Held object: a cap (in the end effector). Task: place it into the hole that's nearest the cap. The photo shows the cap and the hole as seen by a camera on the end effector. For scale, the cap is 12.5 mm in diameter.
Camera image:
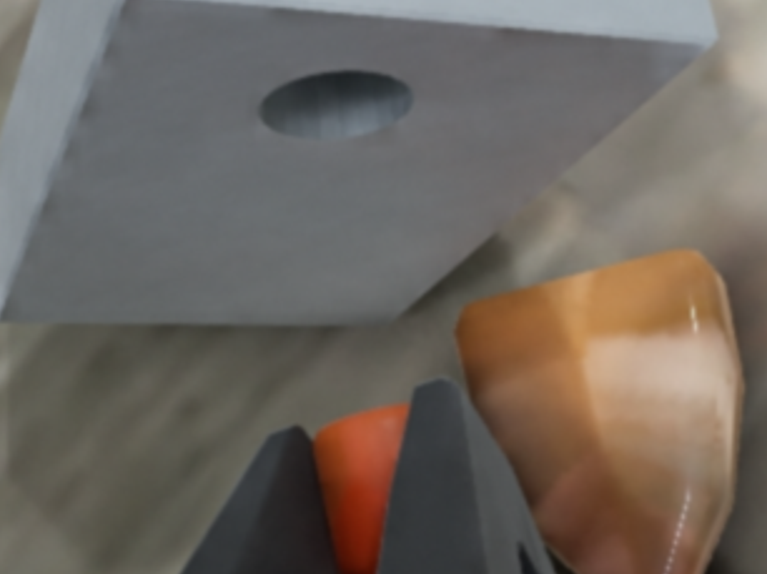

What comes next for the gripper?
Swing the cap's tail end 6° left and 3° closer to the camera, pivoting on its leading end. Shift the cap 1 mm left and 8 mm closer to the camera. Then guide it straight in.
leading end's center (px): (378, 418)
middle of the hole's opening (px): (336, 106)
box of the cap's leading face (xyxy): [309, 398, 446, 437]
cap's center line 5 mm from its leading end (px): (390, 475)
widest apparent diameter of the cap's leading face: 140 px
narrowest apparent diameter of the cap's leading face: 25 px
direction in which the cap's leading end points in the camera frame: [-0.20, -0.88, 0.43]
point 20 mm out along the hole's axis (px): (357, 311)
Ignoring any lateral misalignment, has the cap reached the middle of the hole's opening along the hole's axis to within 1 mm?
no
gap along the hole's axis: 28 mm
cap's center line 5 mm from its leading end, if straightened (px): (384, 475)
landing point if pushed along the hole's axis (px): (348, 139)
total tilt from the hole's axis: 6°
